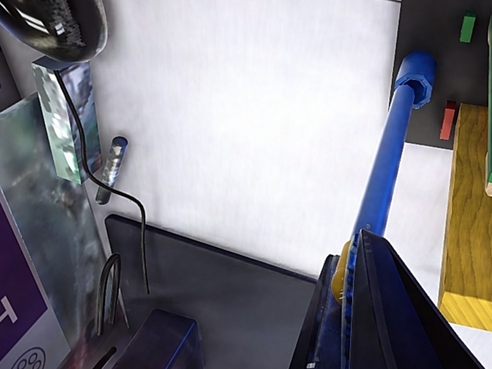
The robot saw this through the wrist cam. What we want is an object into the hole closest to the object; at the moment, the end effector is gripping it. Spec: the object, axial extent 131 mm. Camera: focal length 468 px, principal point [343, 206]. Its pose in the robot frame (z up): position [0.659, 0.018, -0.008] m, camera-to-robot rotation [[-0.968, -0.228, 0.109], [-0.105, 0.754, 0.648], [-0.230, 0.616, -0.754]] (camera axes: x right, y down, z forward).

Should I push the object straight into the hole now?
Not yet. Shift the object 3.4 mm right and 3.1 mm away from the camera. Then guide it straight in.
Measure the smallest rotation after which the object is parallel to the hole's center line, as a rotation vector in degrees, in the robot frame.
[-1, 1, 0]
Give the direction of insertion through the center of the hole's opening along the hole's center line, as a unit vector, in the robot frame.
[0.00, 0.00, -1.00]
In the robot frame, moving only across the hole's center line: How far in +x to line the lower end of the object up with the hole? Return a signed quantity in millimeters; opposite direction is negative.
-3.2
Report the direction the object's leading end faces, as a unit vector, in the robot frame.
[0.02, 0.02, -1.00]
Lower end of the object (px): [405, 91]
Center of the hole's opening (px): [412, 91]
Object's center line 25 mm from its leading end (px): [399, 115]
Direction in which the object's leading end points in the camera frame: [0.21, -0.61, 0.77]
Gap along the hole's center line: 8.9 mm
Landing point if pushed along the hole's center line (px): [407, 83]
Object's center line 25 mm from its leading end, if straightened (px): [397, 116]
